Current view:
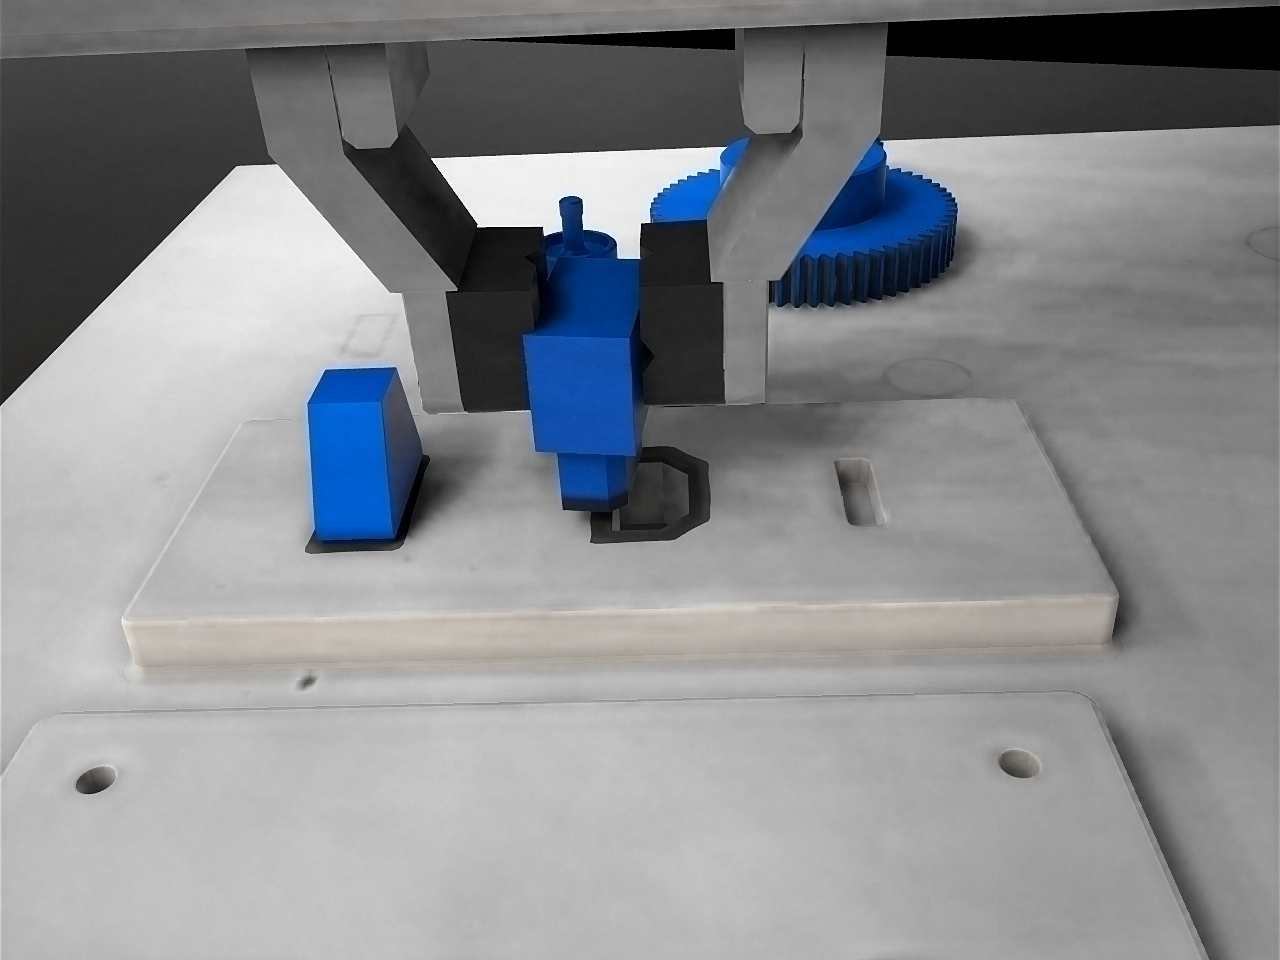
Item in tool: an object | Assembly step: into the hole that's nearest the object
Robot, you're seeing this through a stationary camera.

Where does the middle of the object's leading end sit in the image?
[604, 474]

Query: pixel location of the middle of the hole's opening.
[650, 491]

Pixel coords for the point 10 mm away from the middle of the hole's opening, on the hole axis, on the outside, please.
[647, 425]

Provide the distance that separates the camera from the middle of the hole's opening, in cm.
16.5 cm

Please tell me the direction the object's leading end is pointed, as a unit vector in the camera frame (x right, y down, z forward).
[0.04, 0.82, 0.57]

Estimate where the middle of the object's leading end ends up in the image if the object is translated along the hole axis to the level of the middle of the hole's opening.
[606, 494]

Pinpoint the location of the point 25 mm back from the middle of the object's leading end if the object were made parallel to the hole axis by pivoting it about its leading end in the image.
[592, 297]

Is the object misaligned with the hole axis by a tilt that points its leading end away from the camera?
Yes

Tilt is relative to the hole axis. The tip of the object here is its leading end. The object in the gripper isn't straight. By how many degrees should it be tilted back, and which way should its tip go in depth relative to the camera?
4°, tip toward the camera

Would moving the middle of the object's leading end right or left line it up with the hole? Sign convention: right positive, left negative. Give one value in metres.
0.0059

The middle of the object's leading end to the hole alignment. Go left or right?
Right

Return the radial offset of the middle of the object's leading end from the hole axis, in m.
0.0059 m
